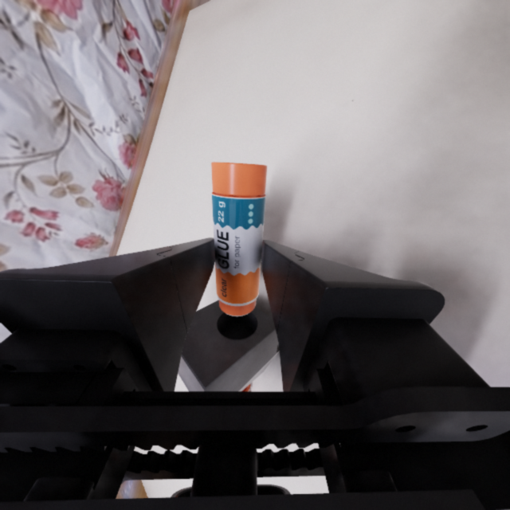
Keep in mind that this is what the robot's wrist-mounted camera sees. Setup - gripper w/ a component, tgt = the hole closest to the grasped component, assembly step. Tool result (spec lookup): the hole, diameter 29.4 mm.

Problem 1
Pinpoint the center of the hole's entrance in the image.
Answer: [237, 322]

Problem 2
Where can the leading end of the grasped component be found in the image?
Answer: [237, 305]

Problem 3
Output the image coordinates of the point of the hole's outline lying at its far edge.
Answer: [237, 308]

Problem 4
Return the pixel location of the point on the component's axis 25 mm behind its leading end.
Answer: [238, 274]

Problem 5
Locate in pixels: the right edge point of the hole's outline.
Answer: [257, 322]

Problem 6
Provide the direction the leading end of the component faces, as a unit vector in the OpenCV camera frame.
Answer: [-0.05, 0.90, 0.43]

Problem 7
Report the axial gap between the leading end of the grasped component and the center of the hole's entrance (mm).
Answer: 14.4

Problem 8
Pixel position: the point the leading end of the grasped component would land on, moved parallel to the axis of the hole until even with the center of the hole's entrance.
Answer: [237, 320]

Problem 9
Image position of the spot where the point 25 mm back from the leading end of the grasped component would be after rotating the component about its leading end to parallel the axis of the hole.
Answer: [238, 274]

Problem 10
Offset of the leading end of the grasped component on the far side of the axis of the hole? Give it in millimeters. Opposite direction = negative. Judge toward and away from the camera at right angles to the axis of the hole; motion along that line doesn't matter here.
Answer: 2.0
